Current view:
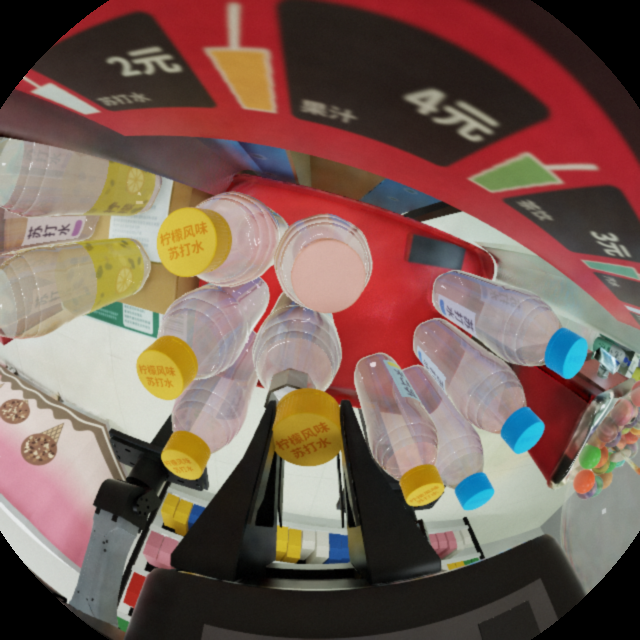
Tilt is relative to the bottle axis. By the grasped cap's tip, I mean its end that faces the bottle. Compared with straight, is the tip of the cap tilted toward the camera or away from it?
The tip is tilted 4° away from the camera.
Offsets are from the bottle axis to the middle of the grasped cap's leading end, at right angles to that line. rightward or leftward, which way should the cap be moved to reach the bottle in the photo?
leftward
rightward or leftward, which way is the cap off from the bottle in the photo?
rightward
